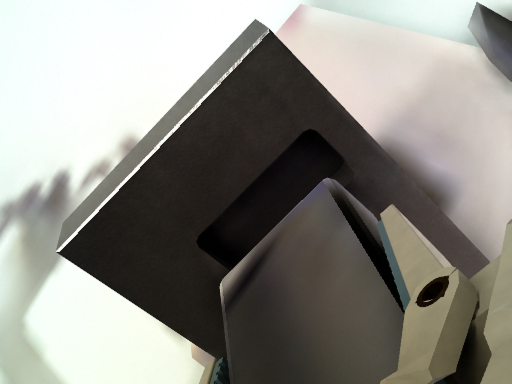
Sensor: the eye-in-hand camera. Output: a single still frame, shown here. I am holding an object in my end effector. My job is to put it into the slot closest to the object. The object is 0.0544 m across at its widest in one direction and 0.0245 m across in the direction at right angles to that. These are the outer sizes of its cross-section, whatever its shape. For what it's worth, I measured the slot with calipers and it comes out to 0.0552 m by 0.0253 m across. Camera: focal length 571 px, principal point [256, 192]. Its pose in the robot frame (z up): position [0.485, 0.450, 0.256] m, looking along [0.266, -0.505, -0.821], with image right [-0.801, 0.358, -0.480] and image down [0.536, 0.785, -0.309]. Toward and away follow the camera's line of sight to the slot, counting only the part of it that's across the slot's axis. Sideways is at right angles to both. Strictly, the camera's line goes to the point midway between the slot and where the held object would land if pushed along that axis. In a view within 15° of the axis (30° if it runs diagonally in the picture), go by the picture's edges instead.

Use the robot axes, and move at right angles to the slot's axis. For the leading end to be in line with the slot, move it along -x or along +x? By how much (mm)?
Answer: -x, 3.9 mm
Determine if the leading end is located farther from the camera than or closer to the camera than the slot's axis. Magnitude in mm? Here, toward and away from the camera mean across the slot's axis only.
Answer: farther, 16.0 mm
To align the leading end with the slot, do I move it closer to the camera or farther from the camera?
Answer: closer
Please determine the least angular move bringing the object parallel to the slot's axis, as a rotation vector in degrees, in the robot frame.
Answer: [-4, -2, 2]
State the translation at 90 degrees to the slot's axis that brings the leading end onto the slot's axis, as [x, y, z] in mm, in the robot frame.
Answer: [-3.9, -8.8, 12.8]
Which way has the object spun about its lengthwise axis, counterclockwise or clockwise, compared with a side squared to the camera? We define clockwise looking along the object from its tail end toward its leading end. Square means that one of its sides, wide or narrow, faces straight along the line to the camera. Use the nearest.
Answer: counterclockwise
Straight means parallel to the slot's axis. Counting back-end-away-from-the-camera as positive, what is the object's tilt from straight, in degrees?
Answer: -3 degrees
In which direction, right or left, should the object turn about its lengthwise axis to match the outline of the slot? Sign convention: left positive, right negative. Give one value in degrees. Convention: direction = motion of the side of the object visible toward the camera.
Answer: -2
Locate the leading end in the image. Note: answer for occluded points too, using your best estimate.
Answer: [294, 248]
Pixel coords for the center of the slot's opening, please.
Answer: [275, 207]
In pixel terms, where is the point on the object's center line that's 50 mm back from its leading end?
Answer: [328, 338]
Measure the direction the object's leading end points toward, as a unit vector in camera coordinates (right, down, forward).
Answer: [-0.12, -0.39, 0.92]
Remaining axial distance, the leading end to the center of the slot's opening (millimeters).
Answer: 3.0 mm
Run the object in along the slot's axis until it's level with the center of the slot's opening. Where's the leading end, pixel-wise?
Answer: [292, 244]
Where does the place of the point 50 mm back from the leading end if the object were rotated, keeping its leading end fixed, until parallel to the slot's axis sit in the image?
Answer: [342, 340]
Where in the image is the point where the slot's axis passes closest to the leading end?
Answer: [277, 211]
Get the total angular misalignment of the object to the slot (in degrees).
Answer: 4°
